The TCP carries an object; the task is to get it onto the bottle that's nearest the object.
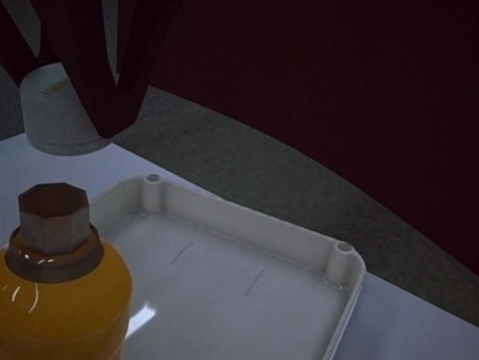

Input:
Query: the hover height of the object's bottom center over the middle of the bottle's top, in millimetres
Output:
28.1
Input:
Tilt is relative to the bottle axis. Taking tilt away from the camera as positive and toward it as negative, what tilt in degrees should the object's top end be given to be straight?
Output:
+4°
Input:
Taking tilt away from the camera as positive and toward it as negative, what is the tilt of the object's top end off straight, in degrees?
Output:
-4°
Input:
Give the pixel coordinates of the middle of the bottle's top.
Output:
x=53, y=200
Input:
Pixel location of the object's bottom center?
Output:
x=73, y=131
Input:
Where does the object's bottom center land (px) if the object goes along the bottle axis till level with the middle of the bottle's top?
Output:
x=74, y=200
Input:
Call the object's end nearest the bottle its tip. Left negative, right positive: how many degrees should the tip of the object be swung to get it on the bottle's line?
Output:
-5°
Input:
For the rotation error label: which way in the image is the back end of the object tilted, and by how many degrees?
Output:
Left, 5°
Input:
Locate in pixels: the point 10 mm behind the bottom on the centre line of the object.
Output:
x=70, y=105
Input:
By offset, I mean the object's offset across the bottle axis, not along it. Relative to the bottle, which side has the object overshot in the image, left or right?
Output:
Right
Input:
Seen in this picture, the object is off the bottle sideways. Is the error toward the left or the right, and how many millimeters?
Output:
Toward the right, 7.4 mm
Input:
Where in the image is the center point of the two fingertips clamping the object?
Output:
x=82, y=114
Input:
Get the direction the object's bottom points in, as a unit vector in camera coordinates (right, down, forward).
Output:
[-0.06, 0.80, 0.59]
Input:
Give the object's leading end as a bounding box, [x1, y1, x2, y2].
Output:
[26, 108, 119, 157]
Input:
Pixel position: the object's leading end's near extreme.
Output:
x=75, y=156
